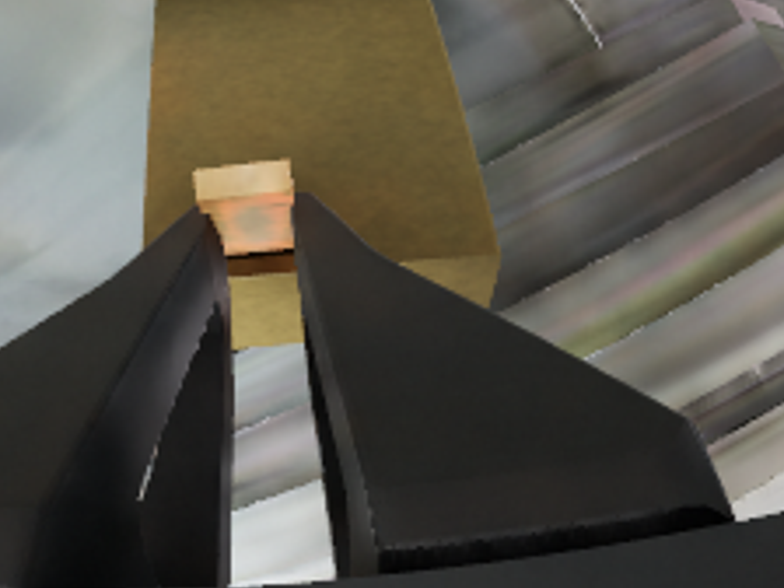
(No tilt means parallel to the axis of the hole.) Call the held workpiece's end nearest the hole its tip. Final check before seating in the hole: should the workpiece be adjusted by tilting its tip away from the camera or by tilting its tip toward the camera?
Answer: It should be adjusted by tilting its tip 21° toward the camera.
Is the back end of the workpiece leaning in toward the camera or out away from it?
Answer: toward
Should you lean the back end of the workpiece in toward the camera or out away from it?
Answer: away
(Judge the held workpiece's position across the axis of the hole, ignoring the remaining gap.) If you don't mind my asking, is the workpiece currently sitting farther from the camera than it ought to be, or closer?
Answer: closer
